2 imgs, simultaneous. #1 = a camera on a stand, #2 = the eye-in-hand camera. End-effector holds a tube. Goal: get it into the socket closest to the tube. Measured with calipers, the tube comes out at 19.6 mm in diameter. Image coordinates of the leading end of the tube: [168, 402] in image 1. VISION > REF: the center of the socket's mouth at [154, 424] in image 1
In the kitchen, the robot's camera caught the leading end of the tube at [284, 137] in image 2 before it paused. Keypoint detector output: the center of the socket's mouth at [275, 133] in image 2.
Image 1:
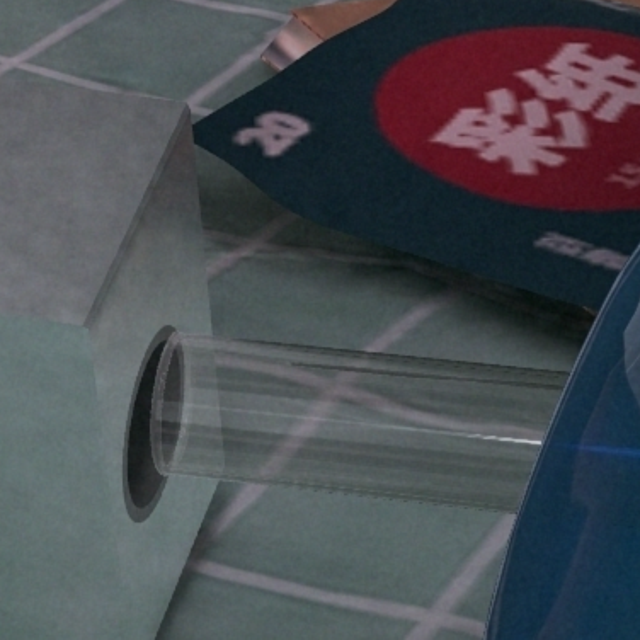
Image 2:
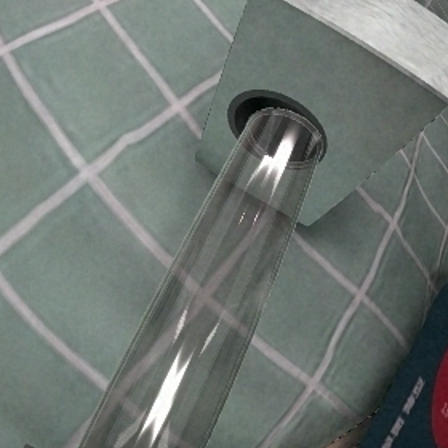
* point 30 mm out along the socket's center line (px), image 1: [371, 460]
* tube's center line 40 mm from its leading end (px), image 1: [464, 434]
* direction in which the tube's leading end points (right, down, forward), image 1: [-0.96, -0.09, 0.27]
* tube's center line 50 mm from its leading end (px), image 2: [192, 339]
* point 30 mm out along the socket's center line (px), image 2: [217, 233]
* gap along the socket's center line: 1.4 mm
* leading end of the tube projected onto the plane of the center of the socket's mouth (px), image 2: [286, 133]
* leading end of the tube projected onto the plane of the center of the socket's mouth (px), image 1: [158, 401]
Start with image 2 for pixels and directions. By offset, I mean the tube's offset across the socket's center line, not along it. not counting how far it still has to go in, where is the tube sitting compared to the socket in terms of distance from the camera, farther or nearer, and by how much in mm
nearer, 1.9 mm
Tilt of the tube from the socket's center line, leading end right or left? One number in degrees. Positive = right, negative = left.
-3.6
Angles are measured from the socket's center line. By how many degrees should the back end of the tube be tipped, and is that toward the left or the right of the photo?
3.6°, toward the left.
